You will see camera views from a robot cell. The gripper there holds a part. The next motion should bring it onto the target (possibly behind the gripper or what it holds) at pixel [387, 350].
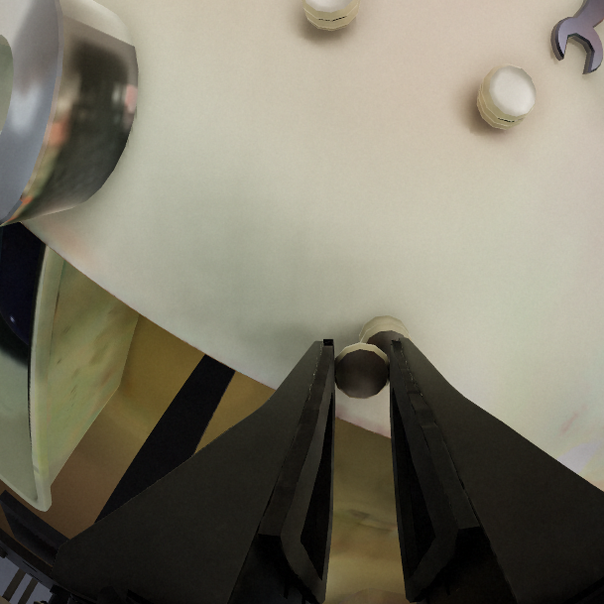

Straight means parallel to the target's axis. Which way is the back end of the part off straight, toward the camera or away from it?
Toward the camera, by 15°.
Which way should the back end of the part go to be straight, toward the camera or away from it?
Away from the camera, by 15°.
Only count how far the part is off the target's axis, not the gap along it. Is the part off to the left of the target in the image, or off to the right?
It's off to the left.
